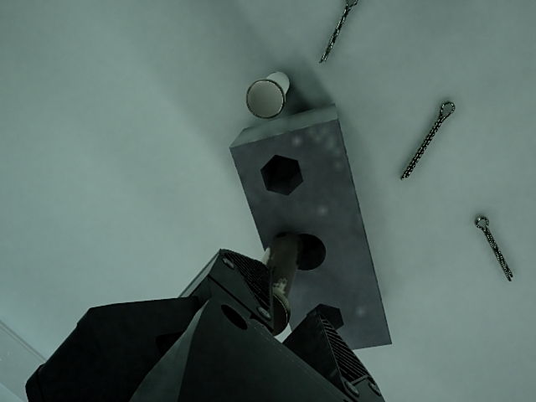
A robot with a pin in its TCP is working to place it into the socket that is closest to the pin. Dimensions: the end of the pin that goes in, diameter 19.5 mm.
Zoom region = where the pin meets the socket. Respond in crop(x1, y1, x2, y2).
crop(220, 190, 370, 340)
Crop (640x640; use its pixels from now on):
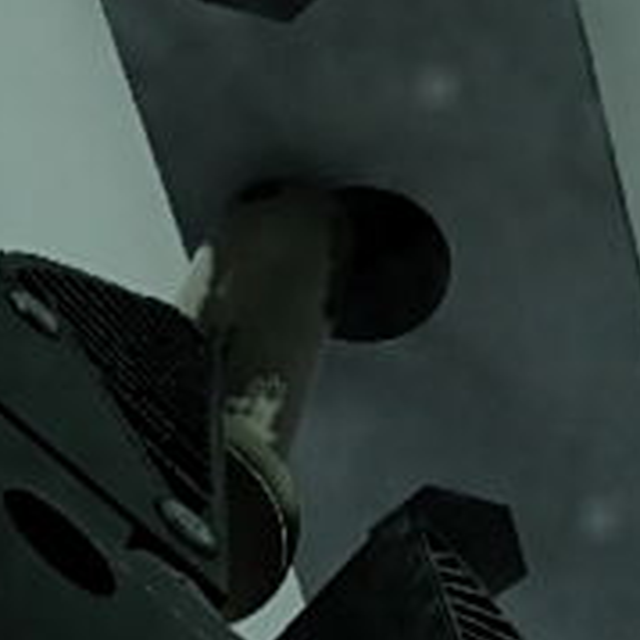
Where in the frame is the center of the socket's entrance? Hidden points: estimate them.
(361, 266)
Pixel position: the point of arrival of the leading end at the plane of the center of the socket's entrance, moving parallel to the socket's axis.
(285, 236)
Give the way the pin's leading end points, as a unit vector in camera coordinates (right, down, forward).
[0.23, -0.34, 0.91]
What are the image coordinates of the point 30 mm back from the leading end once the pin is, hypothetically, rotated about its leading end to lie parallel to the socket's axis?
(265, 365)
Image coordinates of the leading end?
(284, 242)
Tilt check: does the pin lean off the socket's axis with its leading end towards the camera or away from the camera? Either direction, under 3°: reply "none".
none
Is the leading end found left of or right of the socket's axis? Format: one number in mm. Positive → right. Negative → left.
-10.5
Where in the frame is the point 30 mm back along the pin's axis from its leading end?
(236, 355)
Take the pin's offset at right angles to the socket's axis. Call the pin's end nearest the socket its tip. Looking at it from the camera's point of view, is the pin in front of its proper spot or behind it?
front
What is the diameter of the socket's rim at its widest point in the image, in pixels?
178 px
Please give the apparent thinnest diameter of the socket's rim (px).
155 px
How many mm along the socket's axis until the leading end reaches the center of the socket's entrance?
1.7 mm
